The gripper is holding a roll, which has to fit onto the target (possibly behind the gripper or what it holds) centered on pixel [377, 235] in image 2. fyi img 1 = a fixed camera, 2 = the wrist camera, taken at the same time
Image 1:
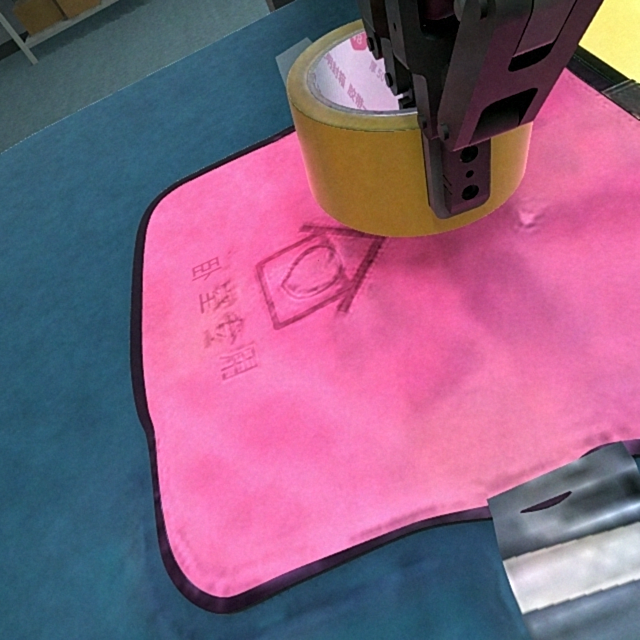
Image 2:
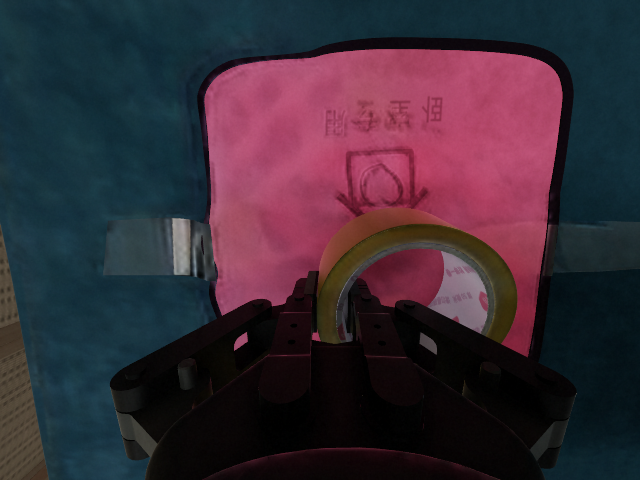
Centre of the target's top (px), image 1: [382, 242]
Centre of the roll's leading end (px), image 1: [409, 164]
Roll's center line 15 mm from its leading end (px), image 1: [408, 135]
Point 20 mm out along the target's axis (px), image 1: [373, 214]
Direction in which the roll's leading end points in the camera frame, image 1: [0.18, 0.63, 0.76]
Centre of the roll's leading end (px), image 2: [391, 275]
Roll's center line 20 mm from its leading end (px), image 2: [399, 288]
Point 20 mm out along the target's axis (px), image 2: [383, 238]
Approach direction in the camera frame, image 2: [0.01, -0.14, 0.99]
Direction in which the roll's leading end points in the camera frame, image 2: [0.02, -0.29, 0.96]
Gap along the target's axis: 36.7 mm
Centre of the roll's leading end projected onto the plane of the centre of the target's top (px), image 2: [379, 263]
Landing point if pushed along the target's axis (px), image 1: [424, 220]
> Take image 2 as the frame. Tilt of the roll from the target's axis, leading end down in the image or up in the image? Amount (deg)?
9 degrees up
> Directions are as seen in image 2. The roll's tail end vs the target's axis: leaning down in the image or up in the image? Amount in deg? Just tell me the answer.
9 degrees down
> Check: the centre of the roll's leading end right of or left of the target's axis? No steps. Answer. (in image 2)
Right
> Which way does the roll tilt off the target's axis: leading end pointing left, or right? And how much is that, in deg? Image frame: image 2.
1 degree right
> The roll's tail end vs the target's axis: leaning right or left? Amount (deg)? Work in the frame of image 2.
1 degree left
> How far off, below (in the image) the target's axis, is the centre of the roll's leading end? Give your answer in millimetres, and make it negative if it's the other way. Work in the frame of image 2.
24.2
